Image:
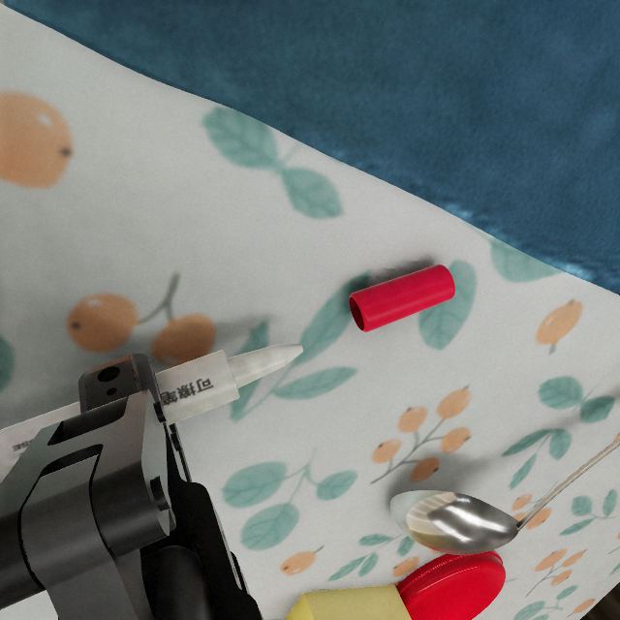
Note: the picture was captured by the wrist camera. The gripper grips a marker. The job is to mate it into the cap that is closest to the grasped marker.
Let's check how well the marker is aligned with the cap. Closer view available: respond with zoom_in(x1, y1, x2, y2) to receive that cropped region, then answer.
zoom_in(190, 230, 430, 470)
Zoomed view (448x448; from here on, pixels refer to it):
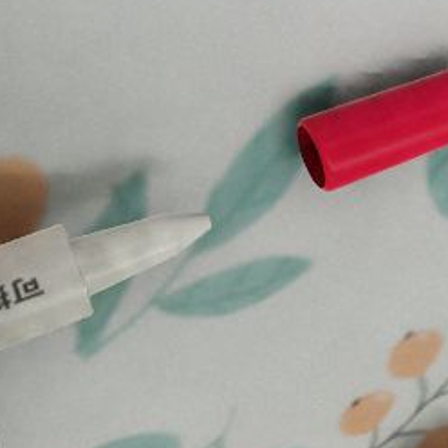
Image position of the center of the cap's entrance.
[310, 157]
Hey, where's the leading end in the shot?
[209, 219]
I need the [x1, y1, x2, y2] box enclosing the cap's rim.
[297, 125, 325, 188]
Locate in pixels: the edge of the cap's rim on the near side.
[319, 153]
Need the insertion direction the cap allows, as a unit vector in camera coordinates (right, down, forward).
[0.93, -0.33, 0.18]
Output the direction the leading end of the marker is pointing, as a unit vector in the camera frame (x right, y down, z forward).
[0.92, -0.33, 0.22]
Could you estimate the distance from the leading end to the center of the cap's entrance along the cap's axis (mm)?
24.5 mm
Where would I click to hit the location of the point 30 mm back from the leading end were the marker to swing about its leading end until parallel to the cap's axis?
[56, 276]
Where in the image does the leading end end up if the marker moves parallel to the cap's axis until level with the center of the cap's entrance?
[327, 175]
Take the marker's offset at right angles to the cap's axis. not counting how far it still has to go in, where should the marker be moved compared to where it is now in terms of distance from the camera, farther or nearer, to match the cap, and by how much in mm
farther, 6.8 mm
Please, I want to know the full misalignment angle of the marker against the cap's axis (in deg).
3°
